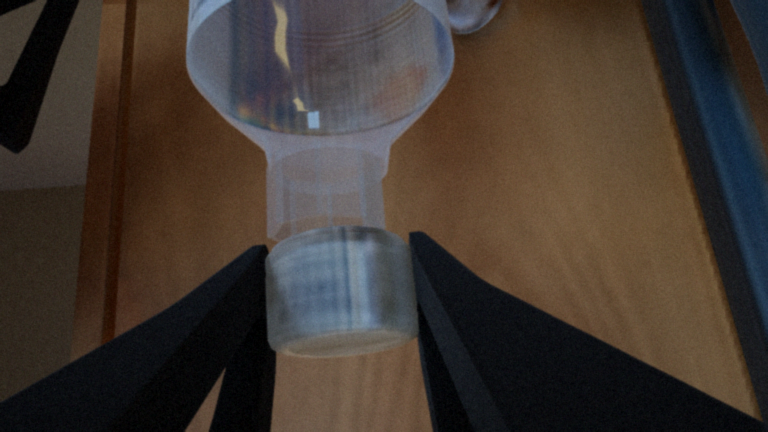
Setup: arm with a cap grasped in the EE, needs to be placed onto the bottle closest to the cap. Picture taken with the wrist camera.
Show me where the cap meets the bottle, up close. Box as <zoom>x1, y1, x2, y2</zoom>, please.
<zoom>160, 60, 450, 350</zoom>
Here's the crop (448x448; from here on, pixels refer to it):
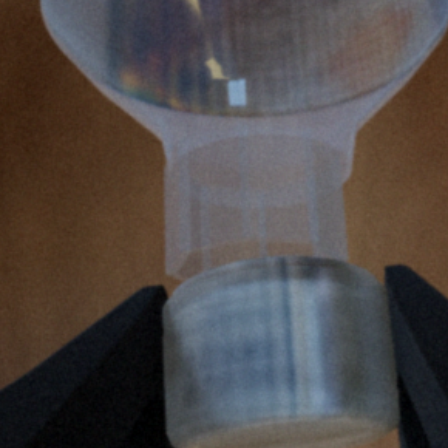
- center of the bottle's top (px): x=257, y=267
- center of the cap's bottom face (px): x=276, y=292
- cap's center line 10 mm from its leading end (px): x=281, y=366
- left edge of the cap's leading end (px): x=171, y=299
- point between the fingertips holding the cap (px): x=280, y=314
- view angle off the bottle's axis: 72°
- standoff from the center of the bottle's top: 4 mm
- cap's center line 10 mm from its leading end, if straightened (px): x=280, y=368
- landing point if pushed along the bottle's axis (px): x=275, y=266
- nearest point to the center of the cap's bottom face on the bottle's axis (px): x=258, y=293

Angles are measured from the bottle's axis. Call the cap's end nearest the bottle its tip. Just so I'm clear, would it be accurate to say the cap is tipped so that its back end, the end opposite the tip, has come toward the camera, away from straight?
Yes

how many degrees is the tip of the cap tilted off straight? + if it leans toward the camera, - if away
-4°

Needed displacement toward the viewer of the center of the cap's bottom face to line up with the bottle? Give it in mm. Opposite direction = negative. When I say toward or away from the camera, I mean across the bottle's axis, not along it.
0
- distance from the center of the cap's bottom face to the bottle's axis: 2 mm
